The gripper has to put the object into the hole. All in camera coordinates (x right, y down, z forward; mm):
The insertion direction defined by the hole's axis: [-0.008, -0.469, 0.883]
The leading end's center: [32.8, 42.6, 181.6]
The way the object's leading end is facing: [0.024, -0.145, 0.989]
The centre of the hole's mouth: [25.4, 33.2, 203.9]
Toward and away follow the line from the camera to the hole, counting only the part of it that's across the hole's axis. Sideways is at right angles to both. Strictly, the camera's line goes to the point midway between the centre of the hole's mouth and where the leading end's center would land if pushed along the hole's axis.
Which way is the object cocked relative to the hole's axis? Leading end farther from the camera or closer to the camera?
Farther
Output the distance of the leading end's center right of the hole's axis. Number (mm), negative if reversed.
+7.5
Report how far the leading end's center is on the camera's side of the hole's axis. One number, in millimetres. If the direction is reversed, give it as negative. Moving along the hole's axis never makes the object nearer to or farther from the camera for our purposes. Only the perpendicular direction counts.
+0.3
